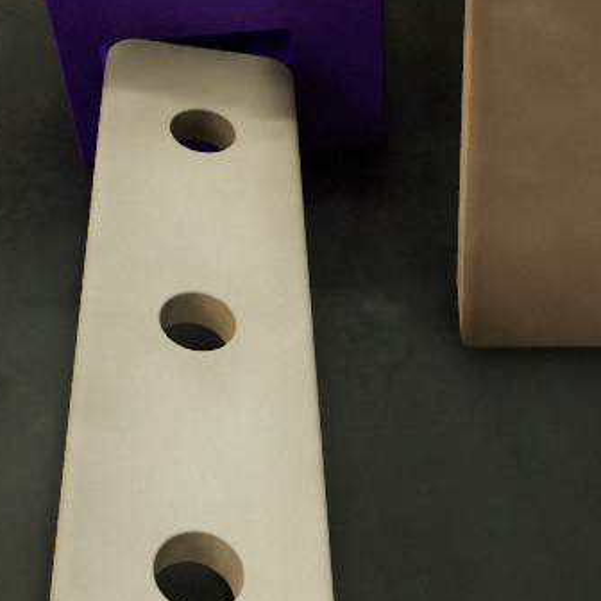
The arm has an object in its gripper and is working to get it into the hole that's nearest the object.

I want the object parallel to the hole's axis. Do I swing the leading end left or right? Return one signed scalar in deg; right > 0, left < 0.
-1
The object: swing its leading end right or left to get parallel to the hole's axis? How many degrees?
1° left
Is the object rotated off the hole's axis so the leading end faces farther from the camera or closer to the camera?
farther
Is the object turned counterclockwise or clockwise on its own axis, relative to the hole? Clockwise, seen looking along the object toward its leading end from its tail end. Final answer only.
clockwise
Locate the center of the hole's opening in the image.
(197, 54)
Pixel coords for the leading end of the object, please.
(197, 59)
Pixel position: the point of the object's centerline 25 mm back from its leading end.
(195, 161)
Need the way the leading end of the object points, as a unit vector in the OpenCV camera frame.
[0.01, -0.64, 0.77]
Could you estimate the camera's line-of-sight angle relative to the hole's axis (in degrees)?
40
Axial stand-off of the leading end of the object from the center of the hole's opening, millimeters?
1.0 mm
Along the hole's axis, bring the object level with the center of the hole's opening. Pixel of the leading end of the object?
(197, 55)
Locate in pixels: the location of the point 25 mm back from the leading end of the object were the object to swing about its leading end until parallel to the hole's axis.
(197, 167)
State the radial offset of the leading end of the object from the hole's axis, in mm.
0.3
